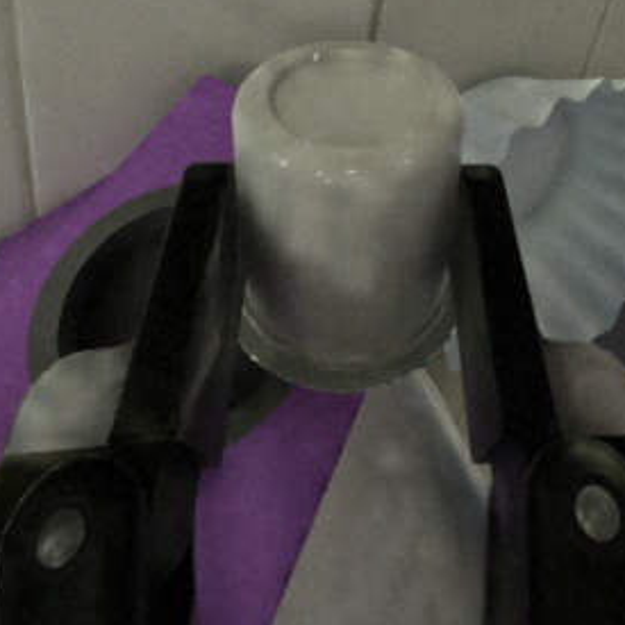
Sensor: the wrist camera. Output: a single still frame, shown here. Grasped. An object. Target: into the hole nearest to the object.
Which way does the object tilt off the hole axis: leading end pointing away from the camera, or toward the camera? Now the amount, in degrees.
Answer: Toward, 16°
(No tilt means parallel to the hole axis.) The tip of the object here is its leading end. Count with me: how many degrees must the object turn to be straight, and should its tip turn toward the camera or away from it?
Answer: 16 degrees, away from the camera.
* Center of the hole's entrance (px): x=183, y=303
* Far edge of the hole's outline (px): x=178, y=203
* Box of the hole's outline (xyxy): [57, 202, 297, 433]
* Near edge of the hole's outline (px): x=190, y=429
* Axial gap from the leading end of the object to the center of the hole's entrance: 19.0 mm
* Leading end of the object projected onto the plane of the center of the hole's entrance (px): x=339, y=297
